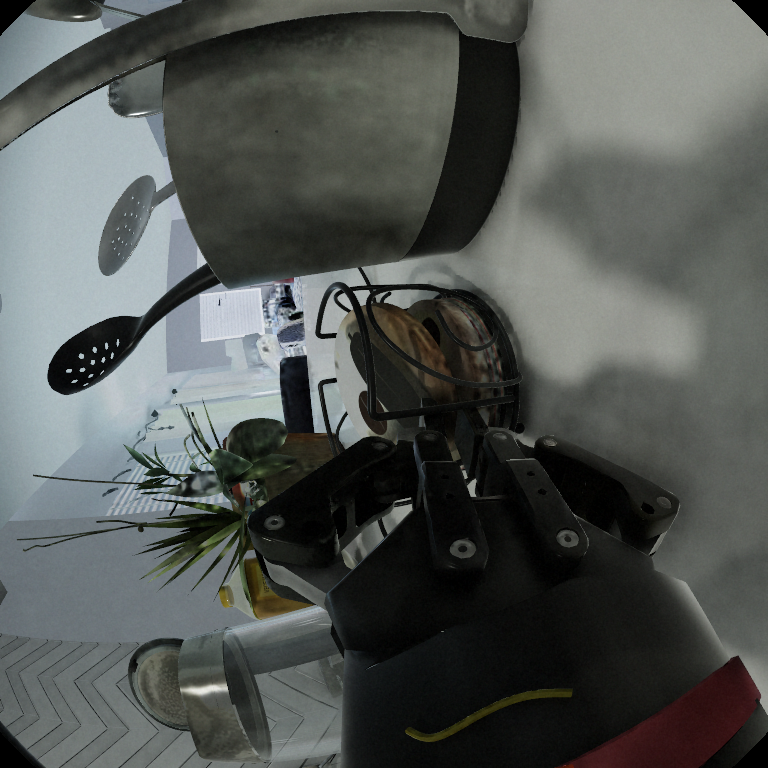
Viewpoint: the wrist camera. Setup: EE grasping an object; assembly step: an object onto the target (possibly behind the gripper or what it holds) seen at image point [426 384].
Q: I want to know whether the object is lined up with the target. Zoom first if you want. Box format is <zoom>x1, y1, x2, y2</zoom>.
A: <zoom>280, 280, 620, 620</zoom>
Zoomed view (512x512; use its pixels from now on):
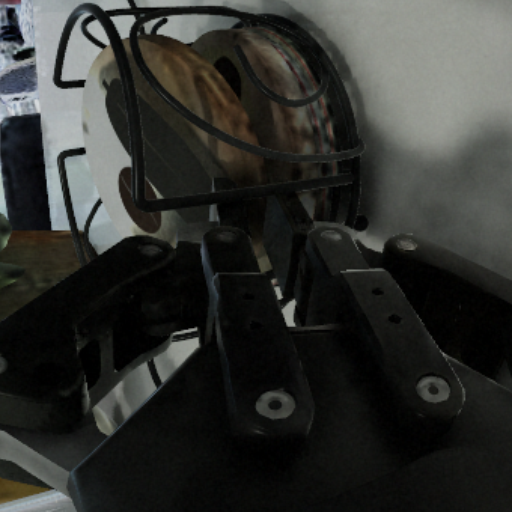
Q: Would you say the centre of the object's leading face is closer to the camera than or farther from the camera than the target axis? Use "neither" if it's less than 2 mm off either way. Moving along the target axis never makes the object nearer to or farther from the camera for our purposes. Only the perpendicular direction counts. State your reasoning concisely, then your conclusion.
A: Leading end at [171, 163], target at [220, 156]
Gap along the axis ≈ 20.8 mm
Pushed straight on, it lands at [219, 156]
Its miss has a component of 0.9 px farther from the camera
Scale that way ≈ 1.17 px/mm
Offset = 0.9 / 1.17 = 0.8 mm
=> neither
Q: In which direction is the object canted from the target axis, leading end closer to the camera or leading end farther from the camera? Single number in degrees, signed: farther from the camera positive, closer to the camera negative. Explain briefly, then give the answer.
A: Leading end at [171, 163]
10 mm back along its center line: [150, 171]
If it were straight, that would be at [146, 166]
The difference has a component of 1.9 px closer to the camera
At about 0.91 px/mm, that's 1.9 / 0.91 = 2.1 mm
Its rear end leans asin(2.1 / 10) = 12° that way, so its leading end points farther from the camera
=> +12
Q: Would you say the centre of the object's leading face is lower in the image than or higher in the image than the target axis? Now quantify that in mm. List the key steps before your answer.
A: Leading end at [171, 163], target at [220, 156]
Gap along the axis ≈ 20.8 mm
Pushed straight on, it lands at [219, 156]
Its miss has a component of 0.9 px up in the image
Scale that way ≈ 2.54 px/mm
Offset = 0.9 / 2.54 = 0.4 mm
=> Higher, 0.4 mm
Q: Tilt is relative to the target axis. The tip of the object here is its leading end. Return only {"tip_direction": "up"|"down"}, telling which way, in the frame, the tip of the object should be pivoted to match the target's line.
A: {"tip_direction": "down"}
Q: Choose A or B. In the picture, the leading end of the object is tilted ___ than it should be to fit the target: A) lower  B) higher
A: B
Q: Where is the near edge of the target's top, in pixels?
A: [293, 146]
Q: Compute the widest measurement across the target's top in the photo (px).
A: 253 px
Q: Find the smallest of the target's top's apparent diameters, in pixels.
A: 121 px
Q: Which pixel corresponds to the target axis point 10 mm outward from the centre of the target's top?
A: [197, 160]
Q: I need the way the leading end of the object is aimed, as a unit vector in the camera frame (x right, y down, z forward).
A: [0.78, -0.31, 0.54]
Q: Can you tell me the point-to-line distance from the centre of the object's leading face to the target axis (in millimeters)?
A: 0.9 mm
